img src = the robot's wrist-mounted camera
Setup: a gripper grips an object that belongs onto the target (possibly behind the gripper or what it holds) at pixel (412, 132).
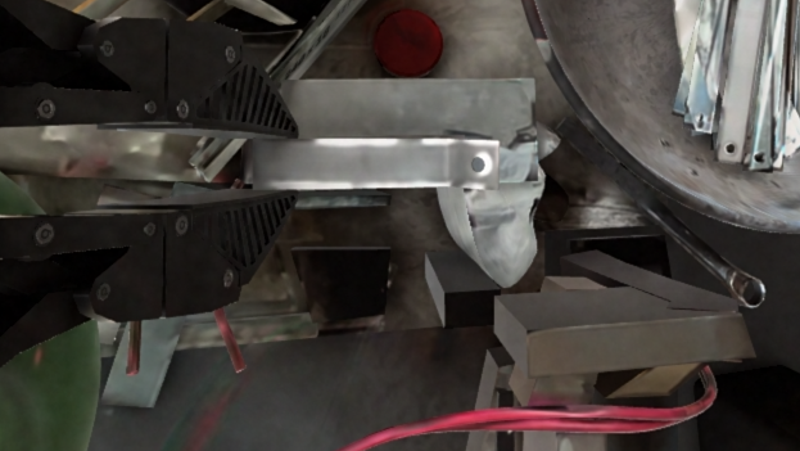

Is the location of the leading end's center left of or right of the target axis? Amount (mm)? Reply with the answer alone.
Left, 20.5 mm
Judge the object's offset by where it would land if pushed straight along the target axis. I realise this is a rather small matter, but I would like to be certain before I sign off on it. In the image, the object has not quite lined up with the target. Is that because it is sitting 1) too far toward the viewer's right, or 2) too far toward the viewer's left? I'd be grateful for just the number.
2
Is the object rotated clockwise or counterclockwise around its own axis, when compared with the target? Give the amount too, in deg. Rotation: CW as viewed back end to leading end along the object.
Clockwise, 1°
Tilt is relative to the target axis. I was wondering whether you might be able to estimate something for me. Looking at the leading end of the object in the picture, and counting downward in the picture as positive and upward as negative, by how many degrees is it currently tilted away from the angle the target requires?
-7°
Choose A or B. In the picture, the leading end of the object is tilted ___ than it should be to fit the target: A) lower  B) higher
B
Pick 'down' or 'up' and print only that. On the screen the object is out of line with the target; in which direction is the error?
down
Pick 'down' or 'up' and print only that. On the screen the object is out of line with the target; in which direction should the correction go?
up
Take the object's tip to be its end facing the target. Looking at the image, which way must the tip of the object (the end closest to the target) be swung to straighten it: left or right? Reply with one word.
right
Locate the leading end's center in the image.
(368, 154)
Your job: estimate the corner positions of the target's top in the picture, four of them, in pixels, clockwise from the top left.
(275, 78), (535, 77), (540, 181), (276, 192)
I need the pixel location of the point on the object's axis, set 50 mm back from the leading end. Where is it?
(386, 163)
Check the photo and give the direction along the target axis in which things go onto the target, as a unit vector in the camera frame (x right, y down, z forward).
[-0.18, 0.09, 0.98]
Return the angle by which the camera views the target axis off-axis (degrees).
6°
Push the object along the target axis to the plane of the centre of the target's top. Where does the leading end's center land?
(369, 155)
